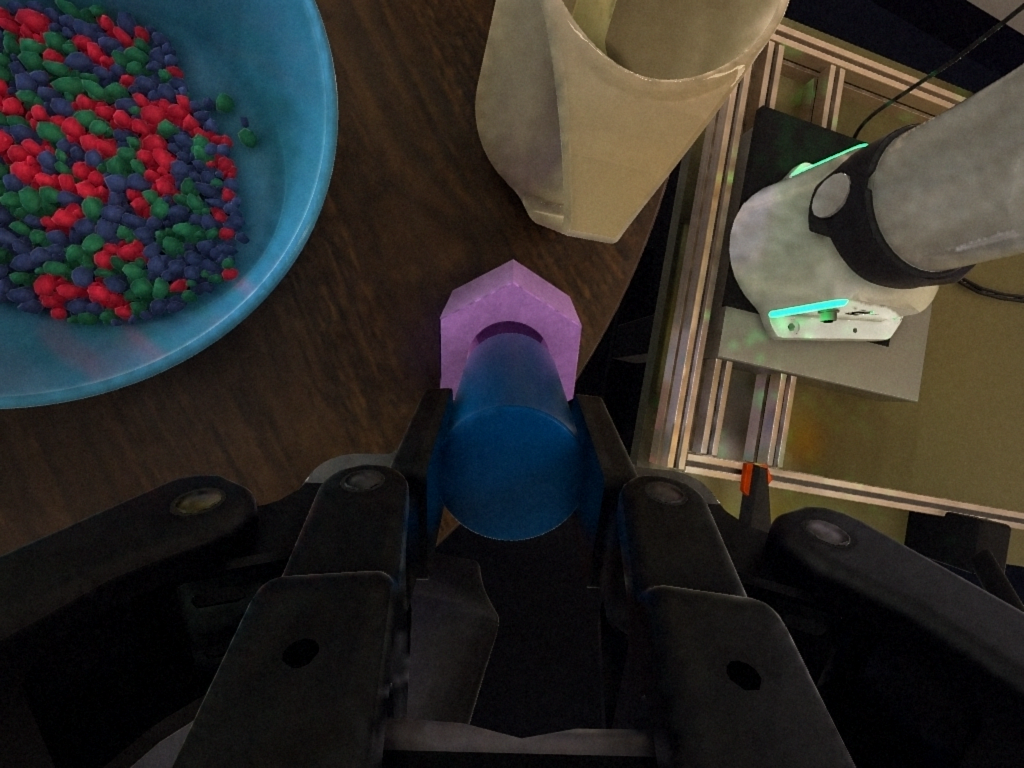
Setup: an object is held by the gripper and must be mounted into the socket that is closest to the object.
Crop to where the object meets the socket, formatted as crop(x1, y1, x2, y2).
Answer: crop(330, 240, 710, 620)
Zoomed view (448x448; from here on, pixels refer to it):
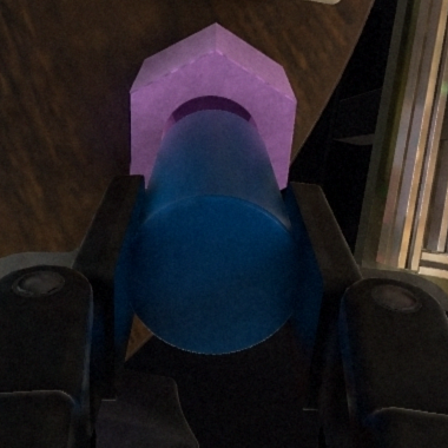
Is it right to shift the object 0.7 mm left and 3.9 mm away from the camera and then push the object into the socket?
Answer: No. Swing the object's tail end 6° away from the camera, pivoting on its leading end. Then make that move, and push it straight in.
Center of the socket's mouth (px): (210, 142)
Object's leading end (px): (212, 163)
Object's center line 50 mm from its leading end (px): (213, 252)
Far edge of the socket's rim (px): (209, 186)
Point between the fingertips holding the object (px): (213, 223)
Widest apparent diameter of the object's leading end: 111 px
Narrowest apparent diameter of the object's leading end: 105 px
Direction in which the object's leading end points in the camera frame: [-0.01, -0.33, 0.94]
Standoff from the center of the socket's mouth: 23.4 mm
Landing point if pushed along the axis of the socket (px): (213, 130)
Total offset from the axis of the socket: 3.9 mm
